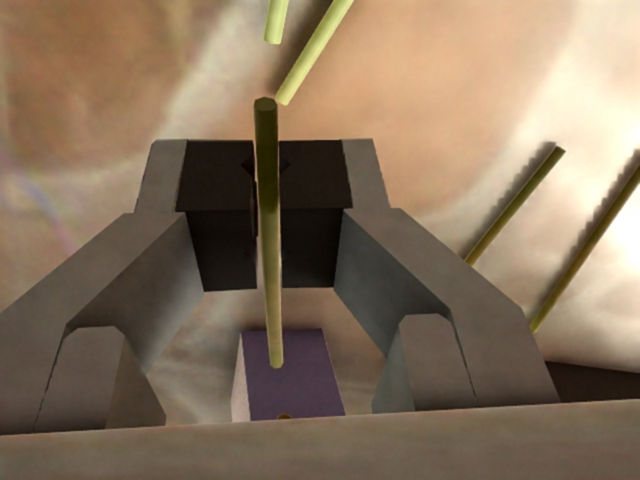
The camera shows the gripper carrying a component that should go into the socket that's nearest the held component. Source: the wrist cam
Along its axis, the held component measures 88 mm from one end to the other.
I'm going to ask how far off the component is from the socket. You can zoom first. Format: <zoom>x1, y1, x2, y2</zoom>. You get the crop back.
<zoom>190, 270, 380, 460</zoom>
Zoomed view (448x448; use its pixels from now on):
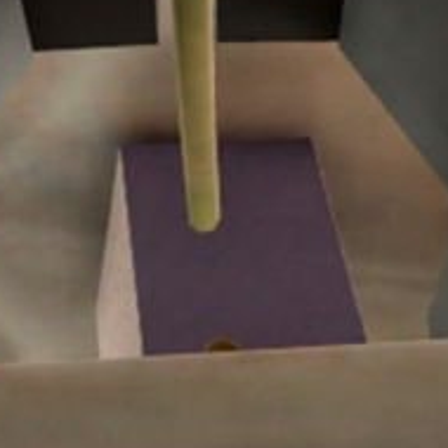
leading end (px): [204, 218]
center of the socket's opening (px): [223, 355]
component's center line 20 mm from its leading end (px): [200, 141]
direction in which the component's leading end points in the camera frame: [-0.05, 0.62, 0.78]
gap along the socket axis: 32.5 mm
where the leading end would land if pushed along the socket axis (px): [172, 357]
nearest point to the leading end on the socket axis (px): [262, 217]
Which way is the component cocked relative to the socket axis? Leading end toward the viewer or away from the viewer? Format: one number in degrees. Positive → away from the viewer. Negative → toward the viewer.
14
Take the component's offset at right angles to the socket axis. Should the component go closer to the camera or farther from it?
Farther
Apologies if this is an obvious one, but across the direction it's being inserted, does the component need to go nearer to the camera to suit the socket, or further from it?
further
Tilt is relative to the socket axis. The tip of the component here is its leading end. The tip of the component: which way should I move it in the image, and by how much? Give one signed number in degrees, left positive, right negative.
6°
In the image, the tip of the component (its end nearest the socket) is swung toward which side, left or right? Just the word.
right
